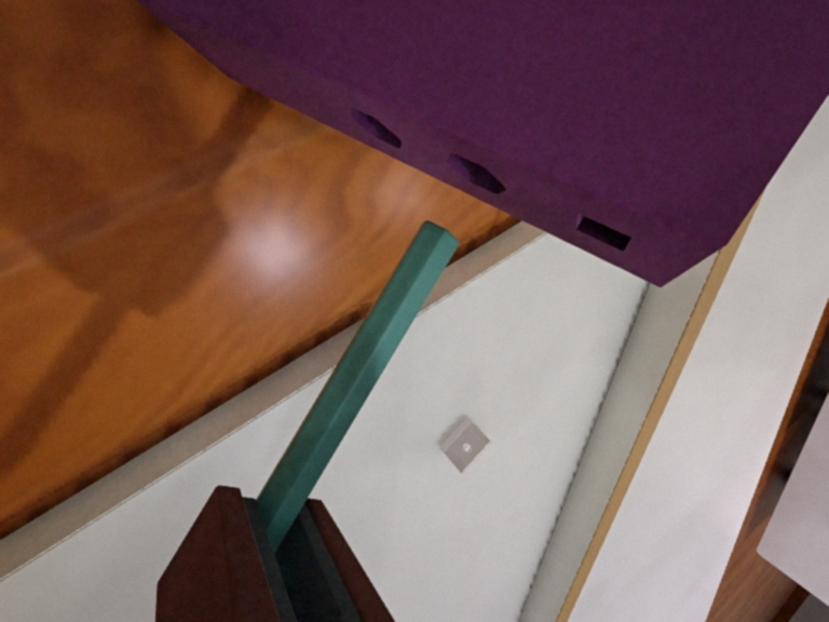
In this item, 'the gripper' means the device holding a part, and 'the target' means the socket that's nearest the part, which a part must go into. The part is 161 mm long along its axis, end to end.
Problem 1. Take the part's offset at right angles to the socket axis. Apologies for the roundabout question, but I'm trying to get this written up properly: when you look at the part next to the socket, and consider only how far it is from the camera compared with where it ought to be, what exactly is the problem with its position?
It's too far from the camera
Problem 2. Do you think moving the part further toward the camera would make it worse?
No
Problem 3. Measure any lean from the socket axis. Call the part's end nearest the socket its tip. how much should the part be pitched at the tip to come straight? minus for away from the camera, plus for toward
+7.5°
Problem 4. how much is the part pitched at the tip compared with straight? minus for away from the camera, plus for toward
-7.5°
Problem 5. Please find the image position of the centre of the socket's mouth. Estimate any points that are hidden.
[475, 174]
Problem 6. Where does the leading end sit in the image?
[441, 232]
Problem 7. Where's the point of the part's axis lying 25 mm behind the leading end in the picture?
[374, 343]
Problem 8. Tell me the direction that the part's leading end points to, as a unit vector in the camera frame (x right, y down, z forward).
[0.51, -0.86, 0.03]
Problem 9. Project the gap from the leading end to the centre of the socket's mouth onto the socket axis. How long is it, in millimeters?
11.7 mm
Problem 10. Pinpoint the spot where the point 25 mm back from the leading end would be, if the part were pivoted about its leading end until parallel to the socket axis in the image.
[376, 341]
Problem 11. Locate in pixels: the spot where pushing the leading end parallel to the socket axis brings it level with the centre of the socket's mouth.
[472, 178]
